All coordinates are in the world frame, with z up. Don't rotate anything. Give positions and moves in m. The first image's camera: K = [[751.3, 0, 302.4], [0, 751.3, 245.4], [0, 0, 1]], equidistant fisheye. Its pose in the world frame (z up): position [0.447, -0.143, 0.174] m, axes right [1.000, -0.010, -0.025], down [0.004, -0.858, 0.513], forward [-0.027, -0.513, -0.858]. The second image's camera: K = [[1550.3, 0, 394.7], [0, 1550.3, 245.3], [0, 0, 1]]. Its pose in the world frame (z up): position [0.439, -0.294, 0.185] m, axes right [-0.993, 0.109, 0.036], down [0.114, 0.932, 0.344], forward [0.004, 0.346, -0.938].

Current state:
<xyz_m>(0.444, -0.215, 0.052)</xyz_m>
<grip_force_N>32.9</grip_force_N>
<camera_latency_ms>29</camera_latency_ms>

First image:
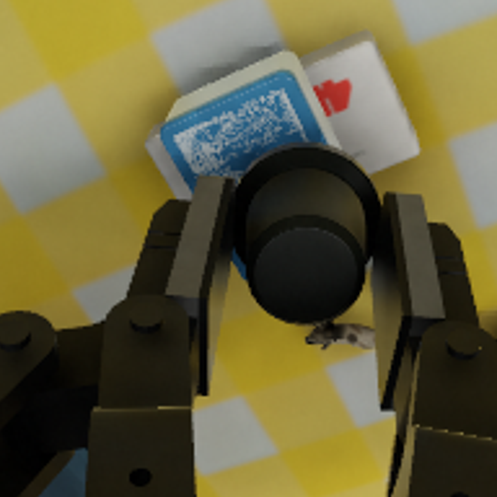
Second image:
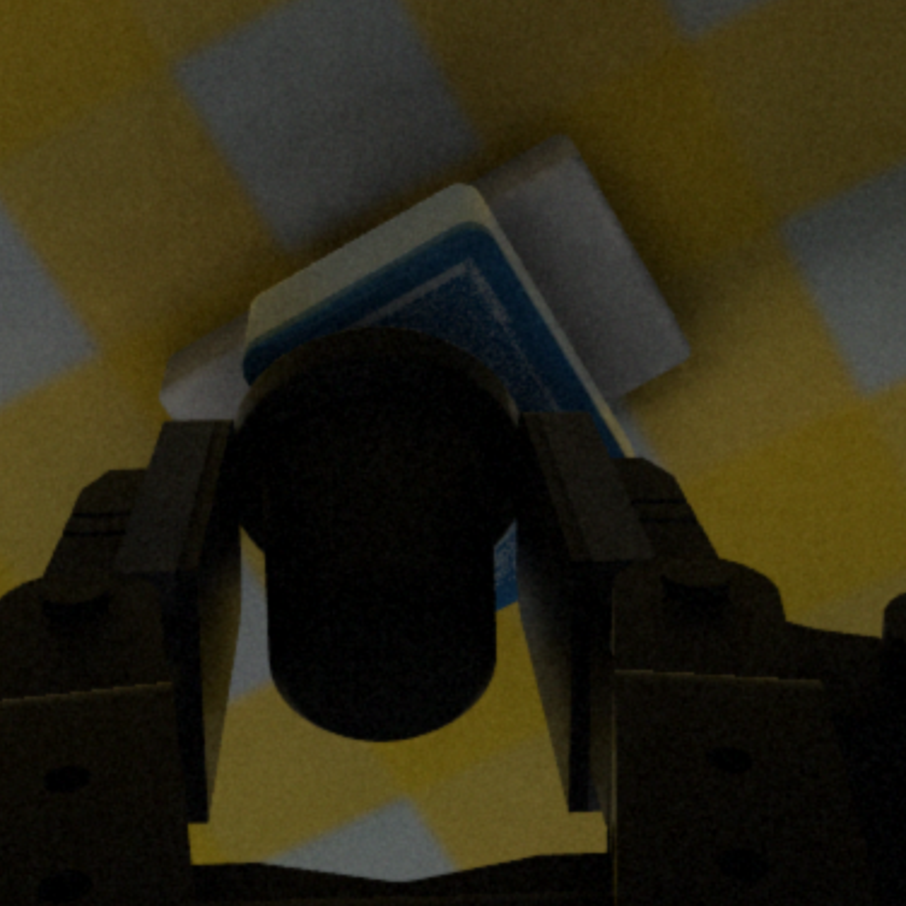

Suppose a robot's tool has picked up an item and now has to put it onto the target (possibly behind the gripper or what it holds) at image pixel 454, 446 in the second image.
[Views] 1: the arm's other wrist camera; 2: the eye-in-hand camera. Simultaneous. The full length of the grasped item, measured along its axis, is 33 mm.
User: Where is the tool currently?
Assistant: (0.444, -0.215, 0.052)
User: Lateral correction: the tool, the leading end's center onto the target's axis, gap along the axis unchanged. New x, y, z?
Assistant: (0.436, -0.211, 0.052)
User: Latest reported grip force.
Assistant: 32.9 N
